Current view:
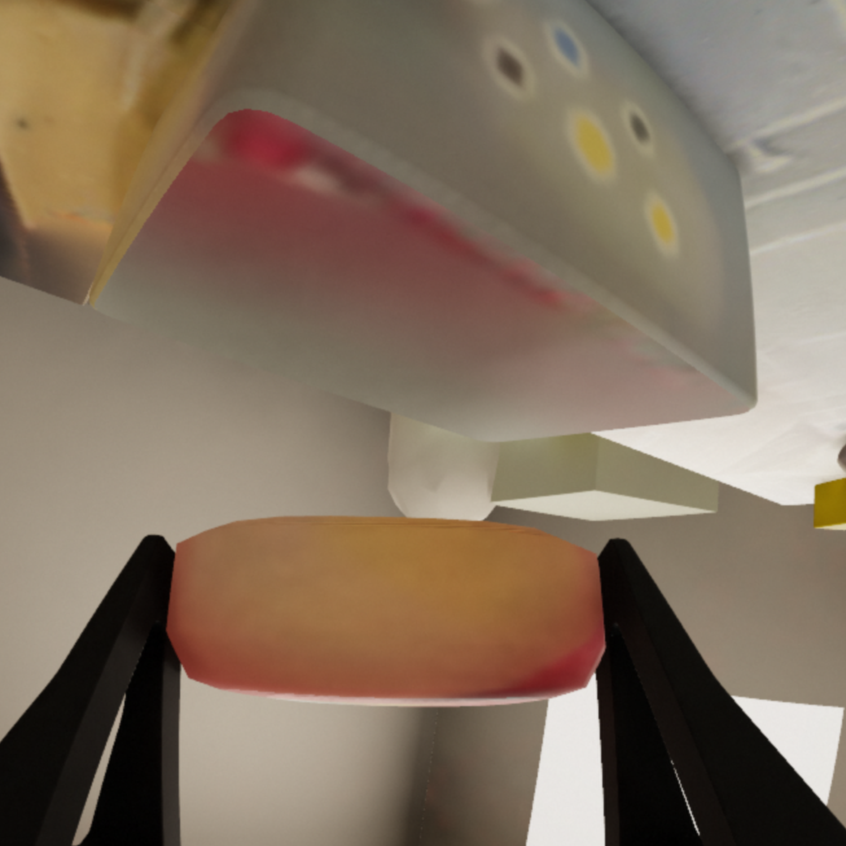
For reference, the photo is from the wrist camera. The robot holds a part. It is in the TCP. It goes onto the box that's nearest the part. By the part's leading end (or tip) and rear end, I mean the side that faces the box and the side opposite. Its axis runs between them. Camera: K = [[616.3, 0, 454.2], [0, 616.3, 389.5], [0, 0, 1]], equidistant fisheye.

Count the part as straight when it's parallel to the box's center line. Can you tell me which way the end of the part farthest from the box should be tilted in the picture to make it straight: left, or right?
Left
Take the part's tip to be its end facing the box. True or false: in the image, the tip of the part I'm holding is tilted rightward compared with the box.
False
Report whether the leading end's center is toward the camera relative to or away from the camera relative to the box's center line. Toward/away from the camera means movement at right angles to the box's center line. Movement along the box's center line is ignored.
away
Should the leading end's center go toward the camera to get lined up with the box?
yes
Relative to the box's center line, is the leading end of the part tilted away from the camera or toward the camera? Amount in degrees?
away, 14°
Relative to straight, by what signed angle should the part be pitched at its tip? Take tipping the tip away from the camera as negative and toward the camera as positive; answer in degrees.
+14°
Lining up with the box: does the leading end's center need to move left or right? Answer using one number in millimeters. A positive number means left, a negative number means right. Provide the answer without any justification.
-0.5
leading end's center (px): [391, 598]
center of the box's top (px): [427, 359]
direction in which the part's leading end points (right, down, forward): [-0.01, -0.87, 0.50]
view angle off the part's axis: 79°
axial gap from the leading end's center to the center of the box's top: 55.0 mm
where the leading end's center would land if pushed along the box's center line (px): [419, 398]
